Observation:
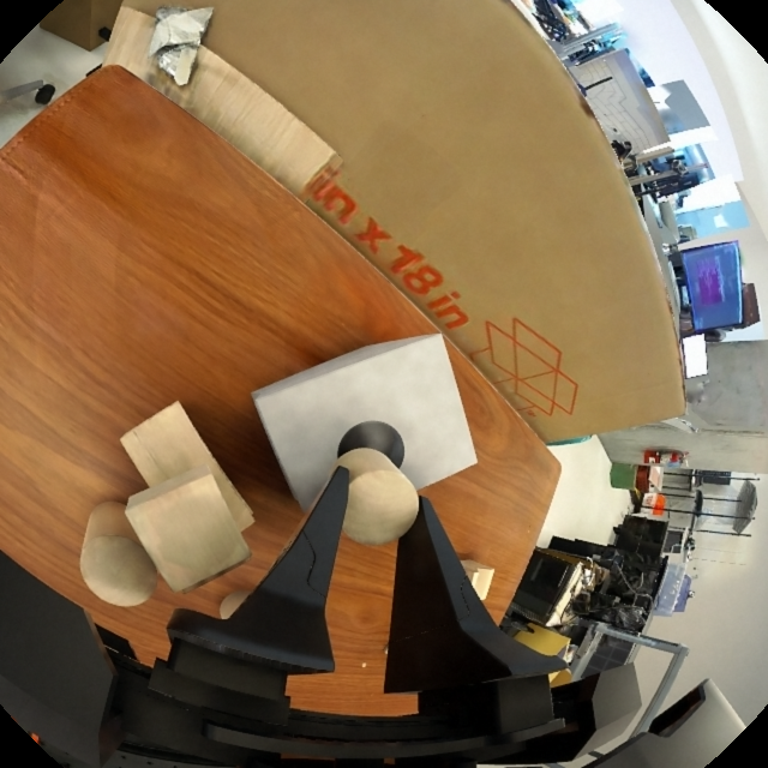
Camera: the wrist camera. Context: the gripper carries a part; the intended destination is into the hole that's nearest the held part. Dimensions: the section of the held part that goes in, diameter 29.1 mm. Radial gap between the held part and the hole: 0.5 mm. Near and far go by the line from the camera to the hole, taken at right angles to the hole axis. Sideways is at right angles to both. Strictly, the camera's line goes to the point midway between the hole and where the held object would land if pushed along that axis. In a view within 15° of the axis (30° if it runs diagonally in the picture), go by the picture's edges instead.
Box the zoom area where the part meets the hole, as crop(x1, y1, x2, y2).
crop(300, 380, 460, 540)
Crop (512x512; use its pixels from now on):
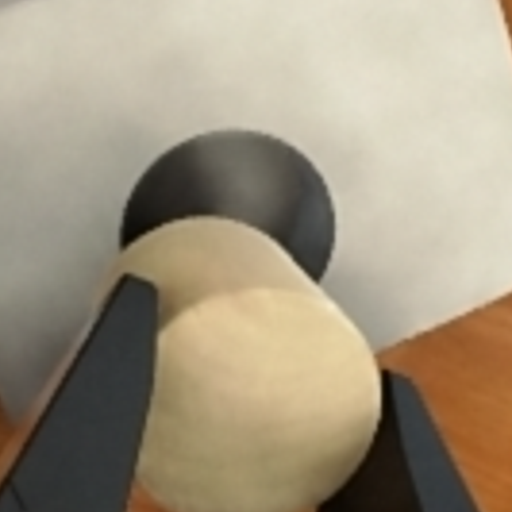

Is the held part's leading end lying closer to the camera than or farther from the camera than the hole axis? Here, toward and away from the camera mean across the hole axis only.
Farther

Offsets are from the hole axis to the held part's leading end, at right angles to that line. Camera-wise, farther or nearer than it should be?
Farther

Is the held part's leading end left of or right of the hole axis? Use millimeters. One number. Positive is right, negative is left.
-9.3

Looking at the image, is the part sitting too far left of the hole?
Yes

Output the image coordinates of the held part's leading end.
[200, 321]

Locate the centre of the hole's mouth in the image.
[229, 236]

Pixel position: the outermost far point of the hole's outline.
[279, 321]

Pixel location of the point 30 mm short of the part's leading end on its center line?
[256, 414]

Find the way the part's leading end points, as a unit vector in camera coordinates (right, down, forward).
[-0.26, -0.07, 0.96]

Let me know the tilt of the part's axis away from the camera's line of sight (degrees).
23°

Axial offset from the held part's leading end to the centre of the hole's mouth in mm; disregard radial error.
8.1 mm

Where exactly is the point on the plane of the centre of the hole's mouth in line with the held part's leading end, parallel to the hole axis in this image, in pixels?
[189, 300]
